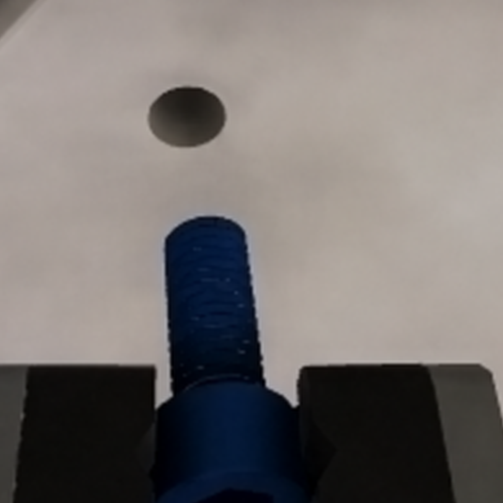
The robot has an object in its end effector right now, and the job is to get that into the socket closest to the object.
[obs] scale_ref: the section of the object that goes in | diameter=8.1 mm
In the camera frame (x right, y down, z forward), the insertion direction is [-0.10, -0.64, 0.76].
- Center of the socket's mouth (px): (187, 118)
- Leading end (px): (204, 241)
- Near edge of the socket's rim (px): (184, 87)
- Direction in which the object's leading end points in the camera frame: [-0.10, -0.68, 0.72]
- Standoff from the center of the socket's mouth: 23.4 mm
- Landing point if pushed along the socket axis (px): (190, 96)

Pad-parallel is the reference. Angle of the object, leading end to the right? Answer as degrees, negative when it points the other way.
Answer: -3

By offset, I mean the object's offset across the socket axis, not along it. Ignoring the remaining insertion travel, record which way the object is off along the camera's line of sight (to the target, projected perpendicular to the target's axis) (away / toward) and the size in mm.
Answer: Toward, 3.2 mm

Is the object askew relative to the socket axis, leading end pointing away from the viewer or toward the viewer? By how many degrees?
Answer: 3° toward

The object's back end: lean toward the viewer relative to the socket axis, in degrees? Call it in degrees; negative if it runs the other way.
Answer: -3
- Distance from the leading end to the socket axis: 3.3 mm
